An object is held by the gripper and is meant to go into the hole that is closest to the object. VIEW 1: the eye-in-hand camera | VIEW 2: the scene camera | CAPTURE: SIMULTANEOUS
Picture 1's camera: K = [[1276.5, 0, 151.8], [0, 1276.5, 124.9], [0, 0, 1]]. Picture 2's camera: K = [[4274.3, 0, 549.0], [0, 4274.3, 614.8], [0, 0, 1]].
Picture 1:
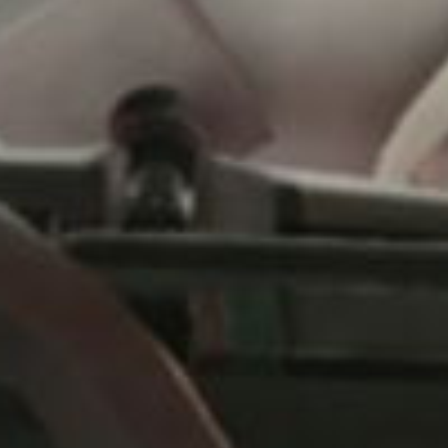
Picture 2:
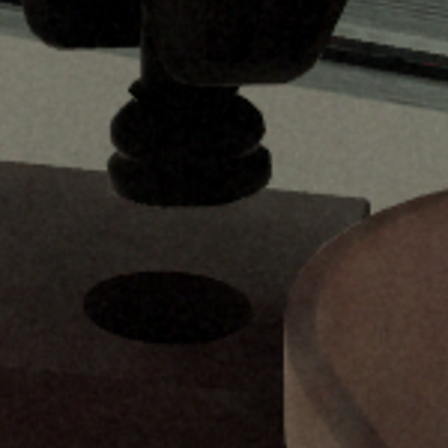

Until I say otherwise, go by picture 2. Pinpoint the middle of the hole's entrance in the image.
(168, 307)

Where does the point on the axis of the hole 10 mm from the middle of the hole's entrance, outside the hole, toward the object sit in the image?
(173, 190)

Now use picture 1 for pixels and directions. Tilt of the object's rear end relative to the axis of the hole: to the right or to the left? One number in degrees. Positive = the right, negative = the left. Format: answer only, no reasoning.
-8

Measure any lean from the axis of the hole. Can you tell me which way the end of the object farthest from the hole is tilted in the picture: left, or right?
Left

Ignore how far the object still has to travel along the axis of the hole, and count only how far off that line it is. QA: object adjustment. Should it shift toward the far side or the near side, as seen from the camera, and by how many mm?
Far side, 2.0 mm

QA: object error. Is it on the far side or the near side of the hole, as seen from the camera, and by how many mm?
Near side, 2.0 mm

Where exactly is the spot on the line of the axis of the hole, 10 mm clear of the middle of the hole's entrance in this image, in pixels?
(159, 161)

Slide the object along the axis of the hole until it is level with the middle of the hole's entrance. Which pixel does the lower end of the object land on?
(153, 113)

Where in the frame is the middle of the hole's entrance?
(153, 124)

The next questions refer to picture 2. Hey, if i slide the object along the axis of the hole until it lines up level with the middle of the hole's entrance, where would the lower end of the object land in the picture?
(185, 299)

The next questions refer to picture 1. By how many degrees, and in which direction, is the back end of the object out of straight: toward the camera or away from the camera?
2°, toward the camera

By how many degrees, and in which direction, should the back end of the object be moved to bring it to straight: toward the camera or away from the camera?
2°, away from the camera

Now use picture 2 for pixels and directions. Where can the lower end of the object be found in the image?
(190, 184)

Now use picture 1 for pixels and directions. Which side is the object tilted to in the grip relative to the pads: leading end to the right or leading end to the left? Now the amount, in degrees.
Right, 1°

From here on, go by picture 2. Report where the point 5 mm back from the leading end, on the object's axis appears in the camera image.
(186, 123)

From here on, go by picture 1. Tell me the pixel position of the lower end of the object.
(160, 148)
